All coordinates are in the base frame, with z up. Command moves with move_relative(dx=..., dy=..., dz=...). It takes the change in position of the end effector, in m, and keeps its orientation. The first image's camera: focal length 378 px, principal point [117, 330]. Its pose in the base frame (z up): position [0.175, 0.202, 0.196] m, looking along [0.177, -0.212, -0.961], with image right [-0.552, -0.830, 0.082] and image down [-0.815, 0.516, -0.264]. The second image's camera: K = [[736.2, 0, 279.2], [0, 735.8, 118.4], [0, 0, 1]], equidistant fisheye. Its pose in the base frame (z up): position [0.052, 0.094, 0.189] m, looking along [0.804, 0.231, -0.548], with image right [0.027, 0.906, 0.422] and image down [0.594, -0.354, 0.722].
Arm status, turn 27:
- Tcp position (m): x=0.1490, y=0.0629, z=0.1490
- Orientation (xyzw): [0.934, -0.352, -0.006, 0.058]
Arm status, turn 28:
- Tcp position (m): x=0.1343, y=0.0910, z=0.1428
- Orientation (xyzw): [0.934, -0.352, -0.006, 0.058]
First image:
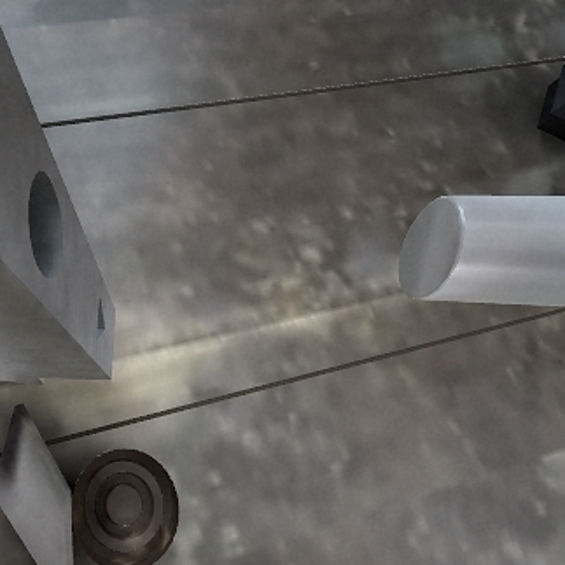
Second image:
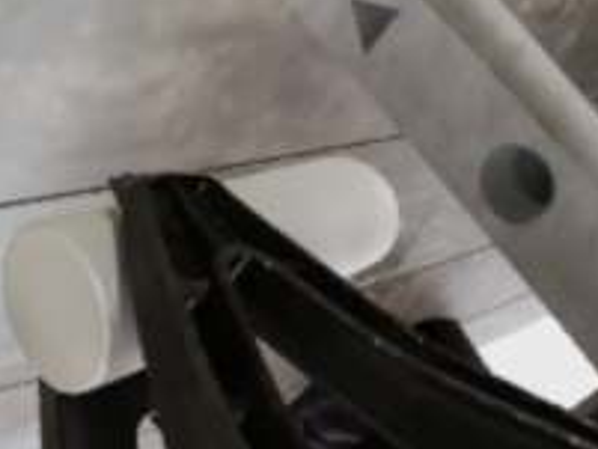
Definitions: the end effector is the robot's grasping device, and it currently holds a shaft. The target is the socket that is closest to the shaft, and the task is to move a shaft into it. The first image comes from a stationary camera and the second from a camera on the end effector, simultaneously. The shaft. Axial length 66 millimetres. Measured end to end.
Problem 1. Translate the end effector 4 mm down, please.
move_relative(dx=0.0000, dy=0.0000, dz=-0.0040)
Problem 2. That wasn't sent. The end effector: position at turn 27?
x=0.1490, y=0.0629, z=0.1490
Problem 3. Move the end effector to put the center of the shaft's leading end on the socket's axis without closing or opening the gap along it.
move_relative(dx=0.0030, dy=-0.0005, dz=0.0066)
